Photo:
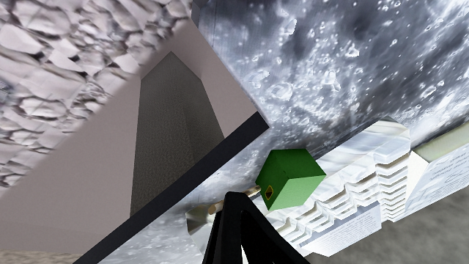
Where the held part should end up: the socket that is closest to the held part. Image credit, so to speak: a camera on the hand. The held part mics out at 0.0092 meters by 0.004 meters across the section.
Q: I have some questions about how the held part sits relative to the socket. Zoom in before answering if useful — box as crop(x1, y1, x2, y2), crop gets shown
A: crop(210, 120, 310, 220)
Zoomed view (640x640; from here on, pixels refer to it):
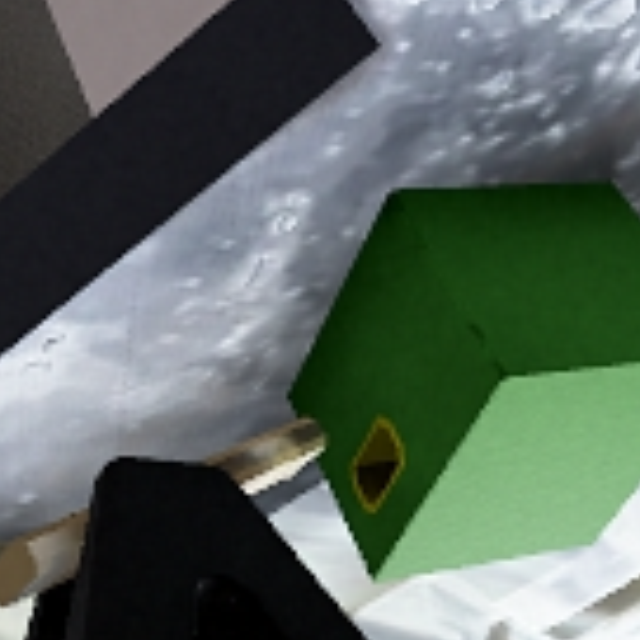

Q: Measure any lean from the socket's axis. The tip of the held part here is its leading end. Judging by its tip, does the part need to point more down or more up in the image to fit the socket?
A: down

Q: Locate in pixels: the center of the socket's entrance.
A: (376, 465)

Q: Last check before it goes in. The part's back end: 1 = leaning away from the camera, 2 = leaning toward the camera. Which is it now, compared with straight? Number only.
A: 2

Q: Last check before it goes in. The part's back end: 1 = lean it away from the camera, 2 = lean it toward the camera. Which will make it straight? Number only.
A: 1

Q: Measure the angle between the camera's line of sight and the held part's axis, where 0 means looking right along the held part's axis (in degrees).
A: 43 degrees

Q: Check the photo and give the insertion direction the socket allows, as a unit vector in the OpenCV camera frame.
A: [0.92, 0.00, 0.39]

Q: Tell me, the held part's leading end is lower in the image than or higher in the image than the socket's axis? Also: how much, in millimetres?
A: Higher, 3 mm

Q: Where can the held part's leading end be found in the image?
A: (298, 446)

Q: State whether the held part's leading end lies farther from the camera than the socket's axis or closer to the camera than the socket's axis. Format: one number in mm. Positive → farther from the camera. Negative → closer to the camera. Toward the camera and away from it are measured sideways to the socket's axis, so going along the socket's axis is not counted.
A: -6

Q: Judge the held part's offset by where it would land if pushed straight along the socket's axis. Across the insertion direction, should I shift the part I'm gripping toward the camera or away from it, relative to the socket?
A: I should shift it away from the camera.

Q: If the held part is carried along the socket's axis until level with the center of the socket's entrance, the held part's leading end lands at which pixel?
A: (395, 434)

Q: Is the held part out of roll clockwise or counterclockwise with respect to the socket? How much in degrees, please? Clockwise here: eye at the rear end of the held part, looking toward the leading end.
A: Can't tell exactly from this view: somewhere between 16 degrees clockwise and 12 degrees counterclockwise. A closer look or another angle would help.

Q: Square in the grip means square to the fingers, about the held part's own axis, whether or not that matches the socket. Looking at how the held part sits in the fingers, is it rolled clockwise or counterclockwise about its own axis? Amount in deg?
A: Hard to tell from this view: probably between 29 degrees clockwise and 1 degree clockwise. A closer look or another angle would help.
